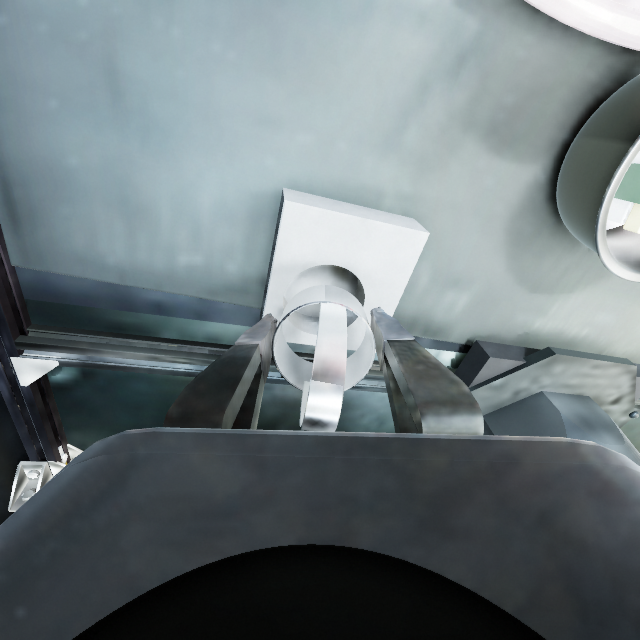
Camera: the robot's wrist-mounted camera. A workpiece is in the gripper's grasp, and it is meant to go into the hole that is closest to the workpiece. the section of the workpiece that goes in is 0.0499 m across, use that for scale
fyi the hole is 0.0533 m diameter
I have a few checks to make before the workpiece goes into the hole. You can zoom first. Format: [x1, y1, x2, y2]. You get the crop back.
[80, 190, 430, 540]
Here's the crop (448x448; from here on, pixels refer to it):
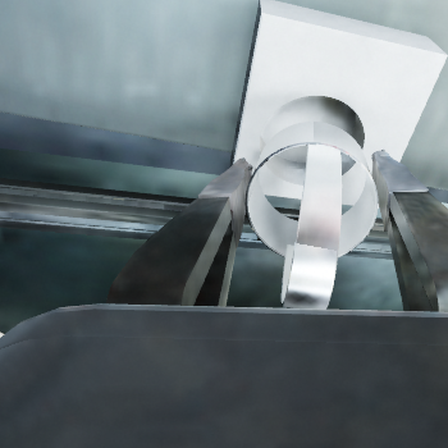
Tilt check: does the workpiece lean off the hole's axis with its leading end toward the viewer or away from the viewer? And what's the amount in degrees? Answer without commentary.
16 degrees away
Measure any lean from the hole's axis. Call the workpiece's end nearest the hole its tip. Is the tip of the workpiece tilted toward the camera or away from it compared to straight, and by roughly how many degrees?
Away from the camera, 16°
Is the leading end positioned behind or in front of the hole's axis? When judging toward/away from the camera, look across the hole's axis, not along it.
In front
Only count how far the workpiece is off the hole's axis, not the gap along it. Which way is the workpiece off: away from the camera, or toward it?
toward
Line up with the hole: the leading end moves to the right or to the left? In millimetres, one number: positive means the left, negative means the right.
-3.6
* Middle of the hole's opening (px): (312, 143)
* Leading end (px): (312, 175)
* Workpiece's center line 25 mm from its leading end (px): (311, 198)
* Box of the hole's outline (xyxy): [260, 95, 364, 185]
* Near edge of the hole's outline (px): (302, 97)
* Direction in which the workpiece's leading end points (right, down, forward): [0.02, -0.35, 0.94]
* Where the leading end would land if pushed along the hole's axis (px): (305, 143)
